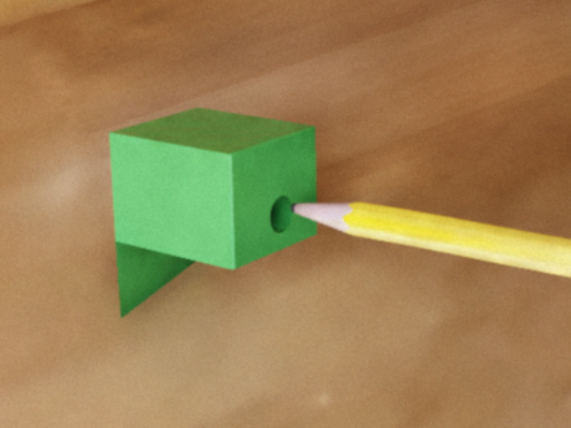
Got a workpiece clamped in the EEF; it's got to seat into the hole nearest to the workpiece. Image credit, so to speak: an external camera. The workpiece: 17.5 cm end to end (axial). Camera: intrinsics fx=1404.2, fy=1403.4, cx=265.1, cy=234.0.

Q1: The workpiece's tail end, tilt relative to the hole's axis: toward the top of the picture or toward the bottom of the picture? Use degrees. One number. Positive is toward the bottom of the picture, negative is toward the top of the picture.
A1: -1
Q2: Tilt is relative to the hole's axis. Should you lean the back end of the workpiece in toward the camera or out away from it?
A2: toward
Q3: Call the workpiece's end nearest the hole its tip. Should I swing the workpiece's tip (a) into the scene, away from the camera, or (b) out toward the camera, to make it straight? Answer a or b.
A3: a
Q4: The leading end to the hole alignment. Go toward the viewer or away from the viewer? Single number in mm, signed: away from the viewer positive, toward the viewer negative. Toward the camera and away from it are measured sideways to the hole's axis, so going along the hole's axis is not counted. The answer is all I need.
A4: 1
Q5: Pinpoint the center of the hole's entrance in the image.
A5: (281, 214)
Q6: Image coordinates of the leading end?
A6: (291, 207)
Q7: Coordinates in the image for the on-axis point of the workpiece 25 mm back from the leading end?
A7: (387, 226)
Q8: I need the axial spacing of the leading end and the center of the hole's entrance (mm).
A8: 3
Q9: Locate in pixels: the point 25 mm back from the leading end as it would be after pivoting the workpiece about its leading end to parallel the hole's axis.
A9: (383, 226)
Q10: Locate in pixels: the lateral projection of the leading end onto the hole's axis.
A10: (290, 216)
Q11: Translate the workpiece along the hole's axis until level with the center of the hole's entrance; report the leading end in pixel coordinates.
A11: (281, 205)
